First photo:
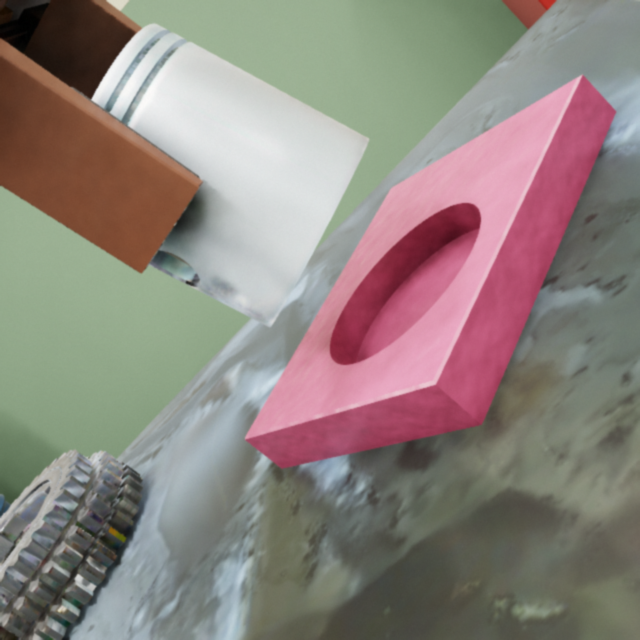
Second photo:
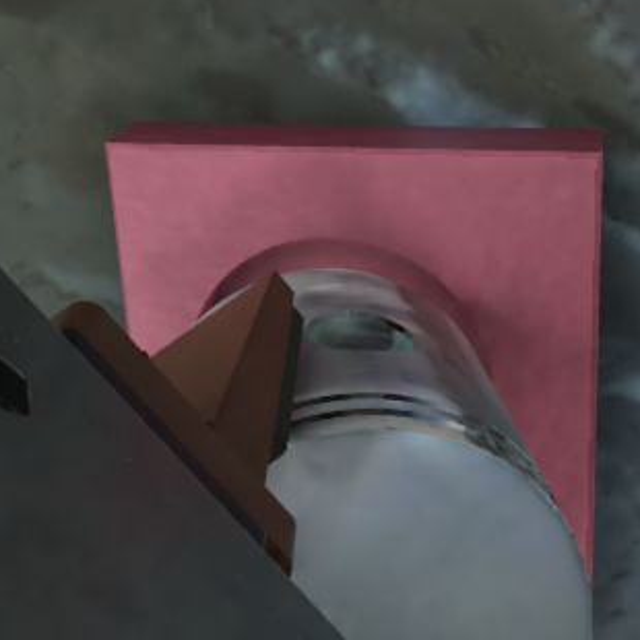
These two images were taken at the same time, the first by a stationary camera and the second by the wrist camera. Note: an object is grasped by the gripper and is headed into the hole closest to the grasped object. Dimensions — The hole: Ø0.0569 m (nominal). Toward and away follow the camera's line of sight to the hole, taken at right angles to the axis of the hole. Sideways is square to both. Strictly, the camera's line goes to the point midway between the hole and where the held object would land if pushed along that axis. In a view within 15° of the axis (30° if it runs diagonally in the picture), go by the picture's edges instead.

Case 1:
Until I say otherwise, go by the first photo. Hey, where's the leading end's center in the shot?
[318, 233]
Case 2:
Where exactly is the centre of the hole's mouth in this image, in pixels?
[401, 282]
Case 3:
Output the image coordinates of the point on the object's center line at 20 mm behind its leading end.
[251, 198]
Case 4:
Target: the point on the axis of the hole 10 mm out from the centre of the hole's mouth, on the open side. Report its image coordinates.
[376, 258]
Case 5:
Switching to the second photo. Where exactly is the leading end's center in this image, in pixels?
[323, 433]
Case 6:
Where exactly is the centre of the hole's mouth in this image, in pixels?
[338, 382]
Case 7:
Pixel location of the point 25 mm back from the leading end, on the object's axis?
[336, 503]
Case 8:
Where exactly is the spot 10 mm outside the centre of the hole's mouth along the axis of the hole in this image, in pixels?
[326, 407]
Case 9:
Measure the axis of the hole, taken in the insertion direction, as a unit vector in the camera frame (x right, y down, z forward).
[0.13, -0.35, 0.93]
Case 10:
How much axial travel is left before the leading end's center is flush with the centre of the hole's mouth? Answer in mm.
26.4 mm
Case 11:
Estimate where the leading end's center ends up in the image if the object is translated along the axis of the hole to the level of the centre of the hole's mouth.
[355, 362]
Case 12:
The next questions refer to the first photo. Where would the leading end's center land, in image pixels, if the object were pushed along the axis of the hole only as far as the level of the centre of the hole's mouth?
[388, 296]
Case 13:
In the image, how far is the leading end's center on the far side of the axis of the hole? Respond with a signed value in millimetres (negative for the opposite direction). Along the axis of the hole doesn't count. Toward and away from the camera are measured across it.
+0.2
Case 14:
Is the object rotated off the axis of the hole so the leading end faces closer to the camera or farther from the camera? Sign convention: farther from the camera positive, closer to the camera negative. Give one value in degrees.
-12
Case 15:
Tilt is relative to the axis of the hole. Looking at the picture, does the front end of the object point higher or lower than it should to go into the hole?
higher
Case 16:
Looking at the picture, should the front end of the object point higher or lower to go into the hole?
lower
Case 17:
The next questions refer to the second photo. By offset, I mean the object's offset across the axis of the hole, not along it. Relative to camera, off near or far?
Near
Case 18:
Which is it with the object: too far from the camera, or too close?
Too close to the camera, 5.2 mm.
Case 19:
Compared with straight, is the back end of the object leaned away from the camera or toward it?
Toward the camera
